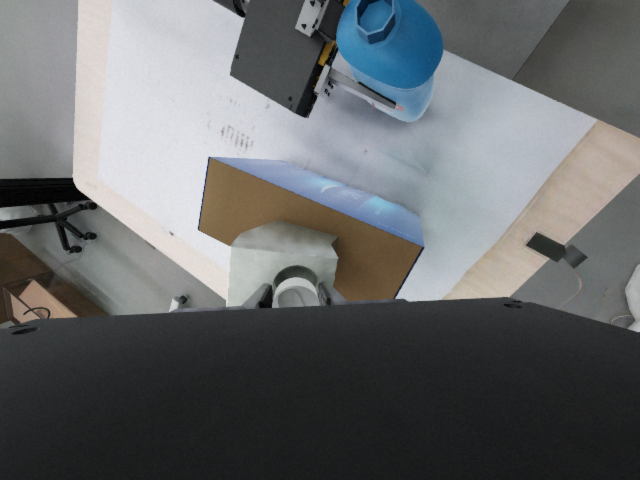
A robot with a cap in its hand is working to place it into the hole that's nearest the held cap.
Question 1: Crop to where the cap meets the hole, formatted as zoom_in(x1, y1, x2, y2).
zoom_in(230, 230, 340, 340)
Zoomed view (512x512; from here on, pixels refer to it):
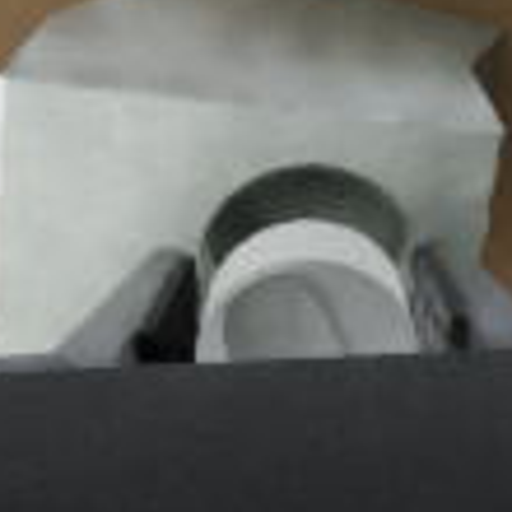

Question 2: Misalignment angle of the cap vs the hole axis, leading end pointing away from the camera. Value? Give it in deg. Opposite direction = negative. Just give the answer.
+2

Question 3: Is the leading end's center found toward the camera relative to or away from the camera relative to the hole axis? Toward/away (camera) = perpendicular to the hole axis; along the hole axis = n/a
Away

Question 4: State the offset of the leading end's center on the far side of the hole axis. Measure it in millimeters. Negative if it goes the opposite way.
+7.2

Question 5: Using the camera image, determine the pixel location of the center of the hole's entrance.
(308, 267)

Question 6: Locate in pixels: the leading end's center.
(306, 313)

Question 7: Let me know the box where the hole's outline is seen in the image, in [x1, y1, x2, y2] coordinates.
[197, 164, 417, 364]

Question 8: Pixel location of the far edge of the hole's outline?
(312, 364)

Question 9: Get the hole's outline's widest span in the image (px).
221 px

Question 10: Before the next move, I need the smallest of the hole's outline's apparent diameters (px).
199 px

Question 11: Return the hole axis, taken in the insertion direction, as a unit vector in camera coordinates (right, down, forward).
[-0.12, -0.27, 0.96]

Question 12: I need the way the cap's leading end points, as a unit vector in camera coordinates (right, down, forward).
[-0.10, -0.23, 0.97]

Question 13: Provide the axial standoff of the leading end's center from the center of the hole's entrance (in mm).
1.7 mm

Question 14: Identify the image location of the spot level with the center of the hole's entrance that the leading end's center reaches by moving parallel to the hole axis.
(306, 308)
